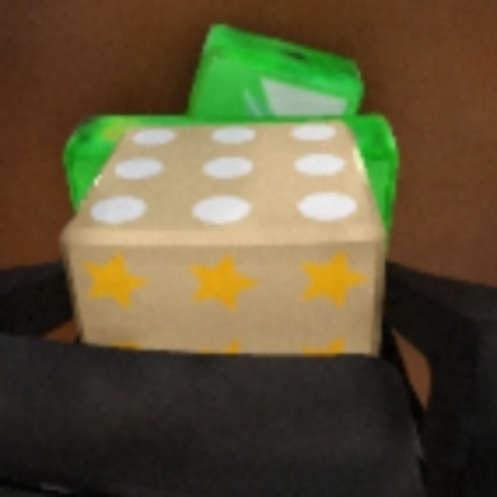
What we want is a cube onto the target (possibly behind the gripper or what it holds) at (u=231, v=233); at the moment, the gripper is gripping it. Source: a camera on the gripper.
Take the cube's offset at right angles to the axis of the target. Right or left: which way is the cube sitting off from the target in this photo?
right
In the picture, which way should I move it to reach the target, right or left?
left
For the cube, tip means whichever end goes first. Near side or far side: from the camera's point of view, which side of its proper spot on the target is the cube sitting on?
Near side
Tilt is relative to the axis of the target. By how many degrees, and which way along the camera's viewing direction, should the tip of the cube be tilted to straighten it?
8° toward the camera
